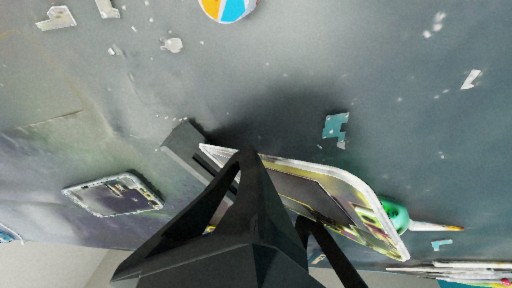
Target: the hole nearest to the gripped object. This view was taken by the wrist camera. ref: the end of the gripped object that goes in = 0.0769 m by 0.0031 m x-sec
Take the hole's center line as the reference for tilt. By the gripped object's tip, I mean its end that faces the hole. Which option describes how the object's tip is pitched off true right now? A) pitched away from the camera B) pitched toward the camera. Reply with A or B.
A

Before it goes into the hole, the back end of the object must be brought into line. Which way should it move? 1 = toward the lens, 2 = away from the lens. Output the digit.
2

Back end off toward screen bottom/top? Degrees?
Toward screen bottom, 10.3°

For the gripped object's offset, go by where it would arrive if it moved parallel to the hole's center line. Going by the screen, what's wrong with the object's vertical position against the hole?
It's high

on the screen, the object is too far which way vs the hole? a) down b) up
b
